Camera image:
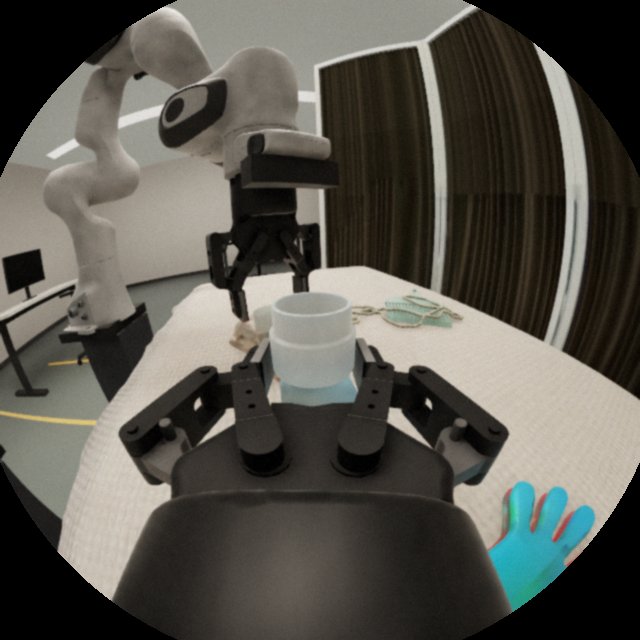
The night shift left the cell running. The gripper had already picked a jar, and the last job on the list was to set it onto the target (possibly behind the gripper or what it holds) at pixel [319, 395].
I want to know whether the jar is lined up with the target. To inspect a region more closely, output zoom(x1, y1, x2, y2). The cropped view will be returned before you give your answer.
zoom(200, 270, 400, 470)
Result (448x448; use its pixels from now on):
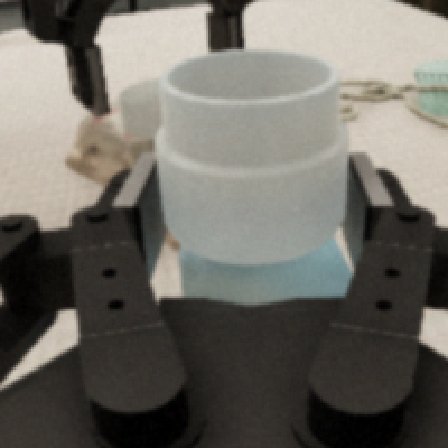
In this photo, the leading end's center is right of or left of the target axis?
Left
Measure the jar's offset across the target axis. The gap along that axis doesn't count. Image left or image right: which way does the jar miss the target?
Image left
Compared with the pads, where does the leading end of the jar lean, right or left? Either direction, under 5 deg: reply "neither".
neither
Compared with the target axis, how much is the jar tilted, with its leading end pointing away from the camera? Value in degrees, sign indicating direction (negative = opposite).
-1
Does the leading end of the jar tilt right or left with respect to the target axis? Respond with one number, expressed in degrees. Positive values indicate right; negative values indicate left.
-1
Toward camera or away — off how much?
3 mm away from the camera.
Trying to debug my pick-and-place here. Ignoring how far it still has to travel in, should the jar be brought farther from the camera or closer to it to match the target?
Closer
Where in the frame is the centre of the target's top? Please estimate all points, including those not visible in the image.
(268, 280)
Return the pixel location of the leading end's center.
(254, 212)
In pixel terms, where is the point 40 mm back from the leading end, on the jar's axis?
(249, 74)
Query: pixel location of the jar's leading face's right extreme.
(343, 208)
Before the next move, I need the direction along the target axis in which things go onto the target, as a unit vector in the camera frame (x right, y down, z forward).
[0.04, 0.93, 0.38]
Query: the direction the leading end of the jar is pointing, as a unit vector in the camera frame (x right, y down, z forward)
[0.02, 0.93, 0.36]
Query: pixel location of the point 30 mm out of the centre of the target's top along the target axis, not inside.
(263, 194)
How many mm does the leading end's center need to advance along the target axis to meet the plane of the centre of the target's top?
22 mm
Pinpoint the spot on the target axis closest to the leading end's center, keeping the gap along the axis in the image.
(264, 218)
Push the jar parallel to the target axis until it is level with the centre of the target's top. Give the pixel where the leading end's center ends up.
(258, 274)
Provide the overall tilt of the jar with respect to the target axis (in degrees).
1 deg
